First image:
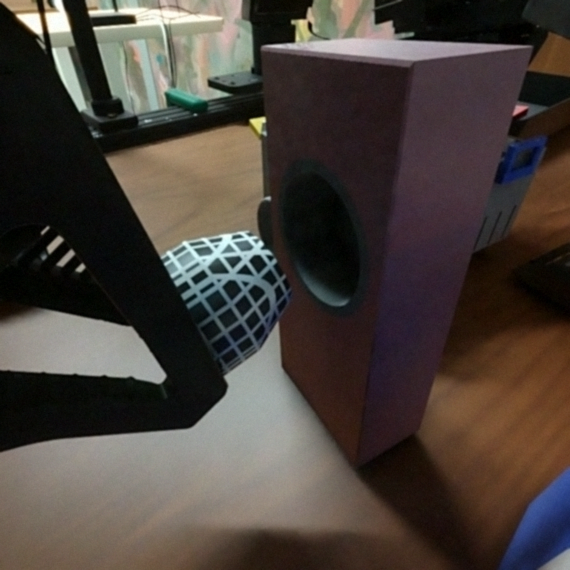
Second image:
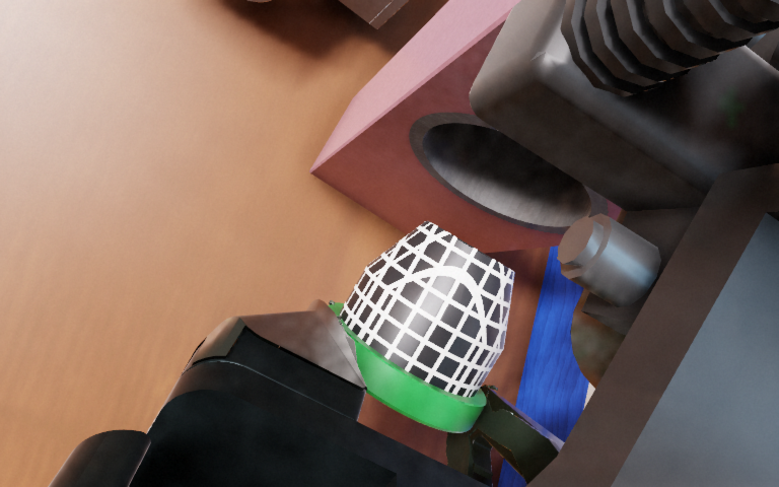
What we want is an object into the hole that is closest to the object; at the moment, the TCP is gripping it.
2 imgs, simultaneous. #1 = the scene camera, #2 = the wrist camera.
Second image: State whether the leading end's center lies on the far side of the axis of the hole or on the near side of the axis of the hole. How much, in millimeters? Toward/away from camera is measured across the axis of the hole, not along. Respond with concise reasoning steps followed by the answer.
The second image: leading end at (470, 245), hole at (502, 179)
The first image: leading end at (268, 265), hole at (316, 241)
Let g be the gap along the axis, d the offset away from the second image's camera, and s the offset to the right in the second image
s ≈ 0.3 mm
In the second image it looks 17.7 mm out along the axis: 0.91 g + 0.4 d = 17.7
In the first image it looks 2.5 mm across the axis (down is positive): 0.98 d + 0.19 s = 2.5
Solving: g = 18.4 mm, d = 2.5 mm
Answer: Far side, 2.5 mm

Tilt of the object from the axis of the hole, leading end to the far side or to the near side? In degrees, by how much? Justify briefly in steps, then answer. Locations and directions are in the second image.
If it were straight, the object would be seen about 73° from end-on
It's seen about 90° from end-on
Its rear end leans 90 - 73 = 17° to the far side, so its leading end points to the near side
Answer: Near side, 17 degrees

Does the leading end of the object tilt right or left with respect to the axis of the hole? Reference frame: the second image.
Right
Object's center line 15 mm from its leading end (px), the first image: (227, 293)
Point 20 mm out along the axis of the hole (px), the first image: (261, 259)
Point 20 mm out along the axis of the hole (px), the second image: (467, 248)
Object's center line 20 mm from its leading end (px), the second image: (428, 315)
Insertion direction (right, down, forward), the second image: [0.46, -0.86, 0.23]
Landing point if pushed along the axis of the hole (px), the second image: (502, 183)
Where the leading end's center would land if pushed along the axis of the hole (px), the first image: (318, 248)
